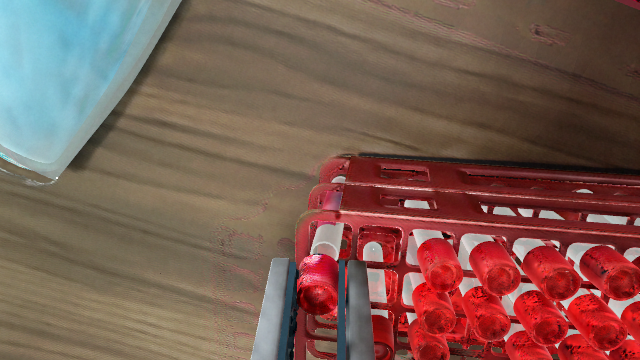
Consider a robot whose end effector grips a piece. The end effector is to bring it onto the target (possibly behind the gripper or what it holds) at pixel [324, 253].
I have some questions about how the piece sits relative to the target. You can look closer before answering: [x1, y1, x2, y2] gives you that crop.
[270, 200, 380, 310]
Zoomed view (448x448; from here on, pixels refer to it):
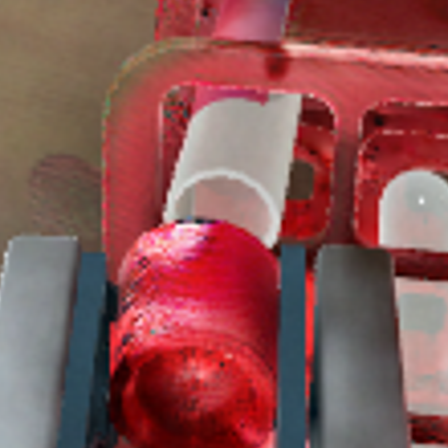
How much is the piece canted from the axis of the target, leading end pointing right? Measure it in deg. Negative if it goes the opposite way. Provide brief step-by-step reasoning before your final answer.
Leading end at (201, 286)
10 mm back along its center line: (196, 356)
If it were straight, that would be at (184, 353)
The difference has a component of 12.0 px right
At about 12.24 px/mm, that's 12.0 / 12.24 = 1.0 mm
Its tail end leans asin(1.0 / 10) = 6° that way, so its leading end points left
Answer: -6
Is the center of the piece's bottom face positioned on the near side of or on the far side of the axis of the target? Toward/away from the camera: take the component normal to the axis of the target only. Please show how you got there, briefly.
Leading end at (201, 286), target at (222, 219)
Gap along the axis ≈ 18.3 mm
Pushed straight on, it lands at (226, 181)
Its miss has a component of 38.4 px to the near side
Scale that way ≈ 9.02 px/mm
Offset = 38.4 / 9.02 = 4.3 mm
Answer: near side
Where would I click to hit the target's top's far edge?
(210, 268)
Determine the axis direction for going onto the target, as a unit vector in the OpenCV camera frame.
[0.13, -0.37, 0.92]
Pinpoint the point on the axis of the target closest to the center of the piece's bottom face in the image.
(196, 327)
